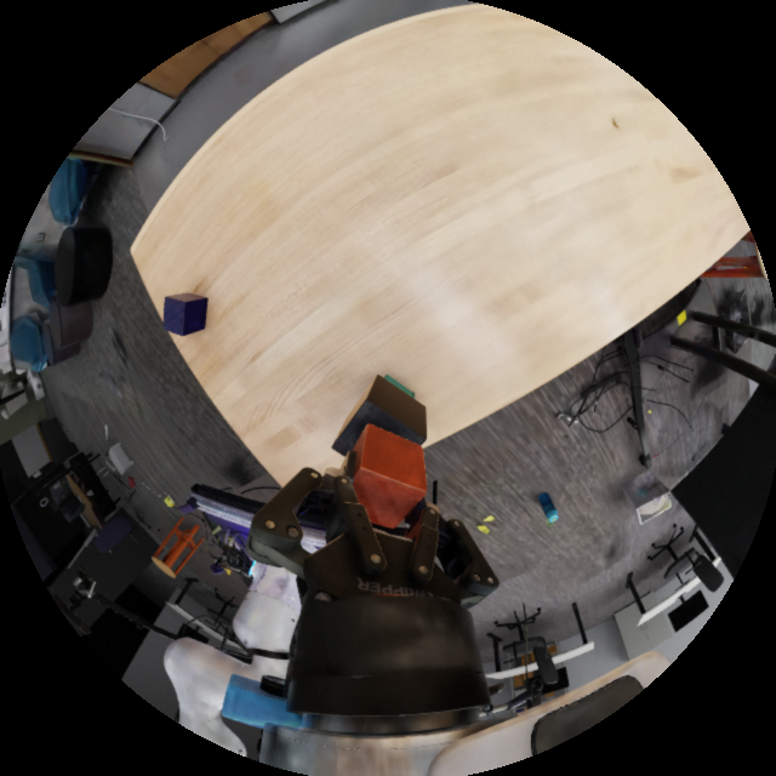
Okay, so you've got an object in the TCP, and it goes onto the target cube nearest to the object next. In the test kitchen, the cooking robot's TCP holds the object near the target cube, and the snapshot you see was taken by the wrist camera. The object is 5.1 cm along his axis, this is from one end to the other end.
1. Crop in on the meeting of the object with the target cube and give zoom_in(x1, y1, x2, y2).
zoom_in(300, 310, 520, 530)
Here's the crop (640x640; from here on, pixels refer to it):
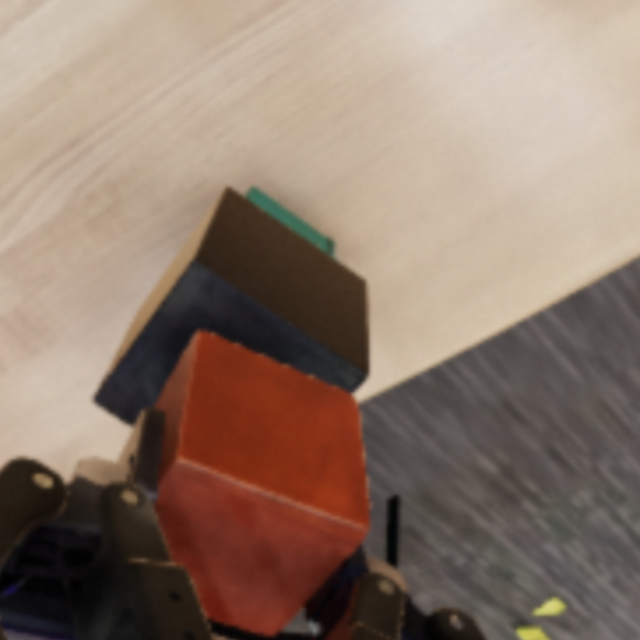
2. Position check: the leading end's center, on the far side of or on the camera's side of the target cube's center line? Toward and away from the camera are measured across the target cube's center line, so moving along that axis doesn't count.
Camera's side
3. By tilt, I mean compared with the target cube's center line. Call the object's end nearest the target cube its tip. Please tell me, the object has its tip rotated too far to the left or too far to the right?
Too far to the left.
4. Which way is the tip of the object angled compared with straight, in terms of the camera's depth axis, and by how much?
Toward the camera, 3°
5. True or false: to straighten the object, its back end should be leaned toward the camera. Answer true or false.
true
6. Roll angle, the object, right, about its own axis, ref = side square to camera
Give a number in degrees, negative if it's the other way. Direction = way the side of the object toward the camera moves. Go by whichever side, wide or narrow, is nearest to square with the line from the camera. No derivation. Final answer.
23
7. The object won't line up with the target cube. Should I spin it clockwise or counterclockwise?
Spin it 8° clockwise.
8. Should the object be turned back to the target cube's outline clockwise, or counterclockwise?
clockwise
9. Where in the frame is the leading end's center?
[240, 424]
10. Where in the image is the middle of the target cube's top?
[224, 391]
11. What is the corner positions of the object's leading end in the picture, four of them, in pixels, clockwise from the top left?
[197, 325], [359, 394], [277, 505], [129, 448]
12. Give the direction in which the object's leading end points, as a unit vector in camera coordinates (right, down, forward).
[0.03, -0.43, 0.90]
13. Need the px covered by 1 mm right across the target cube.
3.1
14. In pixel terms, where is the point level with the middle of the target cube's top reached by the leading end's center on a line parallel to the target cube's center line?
[251, 376]
